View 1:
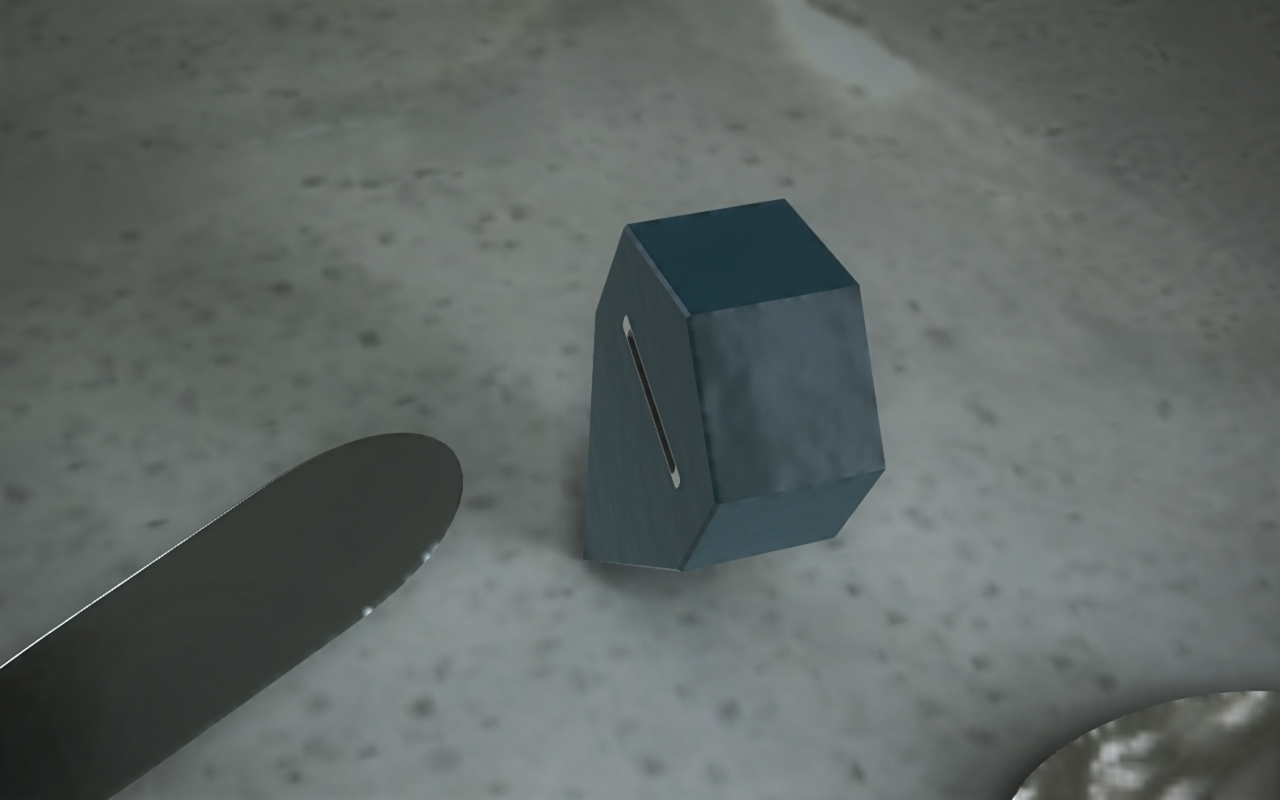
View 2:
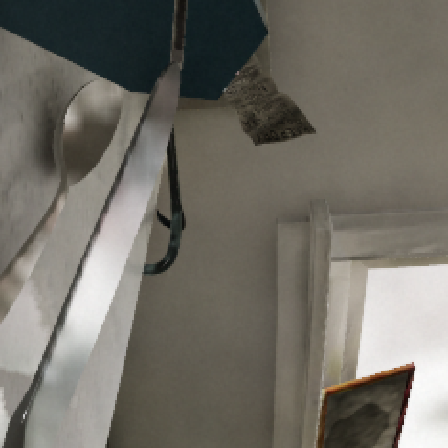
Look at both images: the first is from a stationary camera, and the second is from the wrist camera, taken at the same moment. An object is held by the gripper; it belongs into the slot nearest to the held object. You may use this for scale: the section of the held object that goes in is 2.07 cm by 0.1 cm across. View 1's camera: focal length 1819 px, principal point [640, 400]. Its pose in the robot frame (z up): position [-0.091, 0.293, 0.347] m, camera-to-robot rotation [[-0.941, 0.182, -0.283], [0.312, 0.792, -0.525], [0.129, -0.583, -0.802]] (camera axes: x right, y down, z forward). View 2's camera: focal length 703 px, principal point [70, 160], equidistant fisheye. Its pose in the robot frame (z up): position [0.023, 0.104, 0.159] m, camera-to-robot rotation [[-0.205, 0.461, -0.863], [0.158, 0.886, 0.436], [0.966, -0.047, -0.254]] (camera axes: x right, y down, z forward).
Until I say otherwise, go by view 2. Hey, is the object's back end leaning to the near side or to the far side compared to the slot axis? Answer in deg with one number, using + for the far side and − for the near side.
+22
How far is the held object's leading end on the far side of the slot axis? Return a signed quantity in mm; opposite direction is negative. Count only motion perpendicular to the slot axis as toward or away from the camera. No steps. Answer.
+2.6
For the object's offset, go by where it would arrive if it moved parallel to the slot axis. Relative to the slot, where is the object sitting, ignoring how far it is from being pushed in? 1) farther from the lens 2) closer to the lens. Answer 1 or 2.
1
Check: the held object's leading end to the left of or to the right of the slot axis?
Right
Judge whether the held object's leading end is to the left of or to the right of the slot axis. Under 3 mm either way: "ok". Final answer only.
ok
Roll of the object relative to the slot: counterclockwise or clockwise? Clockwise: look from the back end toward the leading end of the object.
Counterclockwise
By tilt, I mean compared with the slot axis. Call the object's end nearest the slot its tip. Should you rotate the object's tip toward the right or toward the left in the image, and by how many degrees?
Toward the left, 6°
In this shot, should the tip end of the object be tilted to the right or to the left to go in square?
It should be tilted to the left.
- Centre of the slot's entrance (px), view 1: [650, 400]
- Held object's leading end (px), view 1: [453, 452]
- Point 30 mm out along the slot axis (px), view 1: [444, 440]
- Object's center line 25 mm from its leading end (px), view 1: [298, 559]
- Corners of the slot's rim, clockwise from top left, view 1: [630, 327], [676, 467], [671, 476], [626, 336]
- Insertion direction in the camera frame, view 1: [0.94, -0.18, 0.28]
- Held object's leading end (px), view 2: [178, 72]
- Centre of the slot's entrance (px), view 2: [179, 25]
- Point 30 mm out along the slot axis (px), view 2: [171, 61]
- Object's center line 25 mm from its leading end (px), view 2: [150, 146]
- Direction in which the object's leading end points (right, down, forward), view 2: [0.34, -0.73, 0.59]
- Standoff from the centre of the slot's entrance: 29.6 mm
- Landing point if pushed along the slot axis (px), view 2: [185, 35]
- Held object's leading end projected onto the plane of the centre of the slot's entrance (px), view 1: [659, 412]
